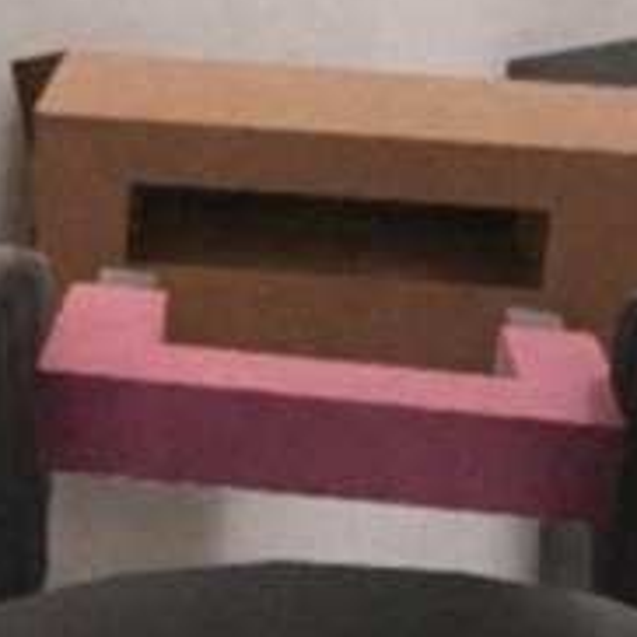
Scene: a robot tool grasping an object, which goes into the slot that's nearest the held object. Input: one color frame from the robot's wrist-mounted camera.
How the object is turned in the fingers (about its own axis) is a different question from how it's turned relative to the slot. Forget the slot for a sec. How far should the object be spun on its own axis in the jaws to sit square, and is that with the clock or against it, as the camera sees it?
3 degrees against the clock

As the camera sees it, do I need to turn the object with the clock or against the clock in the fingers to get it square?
against

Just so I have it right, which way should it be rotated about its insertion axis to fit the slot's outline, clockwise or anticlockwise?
Anticlockwise

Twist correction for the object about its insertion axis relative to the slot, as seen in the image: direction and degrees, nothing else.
counterclockwise 2°

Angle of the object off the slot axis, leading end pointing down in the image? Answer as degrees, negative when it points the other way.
+1

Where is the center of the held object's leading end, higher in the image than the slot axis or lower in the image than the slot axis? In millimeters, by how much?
higher, 1.6 mm

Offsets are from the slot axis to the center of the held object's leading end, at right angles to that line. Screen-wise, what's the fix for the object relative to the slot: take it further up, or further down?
Take it further down on the screen.

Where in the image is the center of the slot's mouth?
[337, 236]

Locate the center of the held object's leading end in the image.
[326, 302]

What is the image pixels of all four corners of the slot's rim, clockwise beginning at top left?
[128, 182], [551, 210], [541, 290], [124, 262]

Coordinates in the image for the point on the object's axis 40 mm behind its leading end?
[331, 449]

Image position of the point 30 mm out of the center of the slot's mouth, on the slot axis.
[348, 321]

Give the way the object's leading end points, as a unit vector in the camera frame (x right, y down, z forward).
[0.02, -0.30, 0.95]

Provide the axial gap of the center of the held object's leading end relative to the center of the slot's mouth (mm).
29.0 mm

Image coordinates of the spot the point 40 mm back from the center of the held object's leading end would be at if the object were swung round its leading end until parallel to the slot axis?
[342, 462]

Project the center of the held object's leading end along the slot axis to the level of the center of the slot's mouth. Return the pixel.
[318, 222]
